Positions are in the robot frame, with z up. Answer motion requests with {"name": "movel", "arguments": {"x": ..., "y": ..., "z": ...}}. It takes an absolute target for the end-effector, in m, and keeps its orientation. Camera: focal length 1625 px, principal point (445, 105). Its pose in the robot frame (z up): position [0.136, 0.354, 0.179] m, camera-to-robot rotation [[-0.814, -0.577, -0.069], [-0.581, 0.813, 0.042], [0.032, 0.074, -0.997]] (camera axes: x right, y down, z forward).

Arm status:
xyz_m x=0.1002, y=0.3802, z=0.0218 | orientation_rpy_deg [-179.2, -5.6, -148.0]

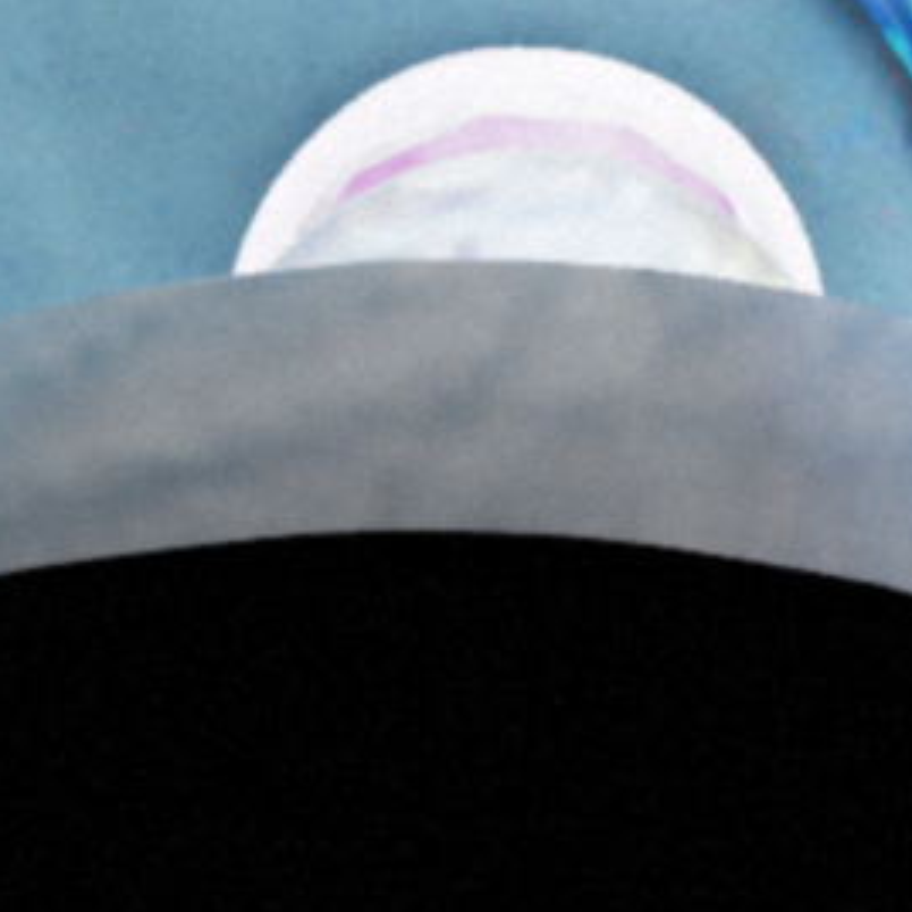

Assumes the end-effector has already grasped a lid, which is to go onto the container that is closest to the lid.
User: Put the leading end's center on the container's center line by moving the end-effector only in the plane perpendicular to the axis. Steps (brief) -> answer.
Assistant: Now at x=0.1002, y=0.3802, z=0.0218
Move by x=0.0039, y=-0.0065, z=0.0000
x: 0.1002 + 0.0039 = 0.1041
y: 0.3802 - 0.0065 = 0.3737
z: 0.0218 + 0.0000 = 0.0218
Final answer: {"name": "movel", "arguments": {"x": 0.1041, "y": 0.3737, "z": 0.0218}}
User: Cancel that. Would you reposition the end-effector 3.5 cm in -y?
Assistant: {"name": "movel", "arguments": {"x": 0.1002, "y": 0.3452, "z": 0.0218}}
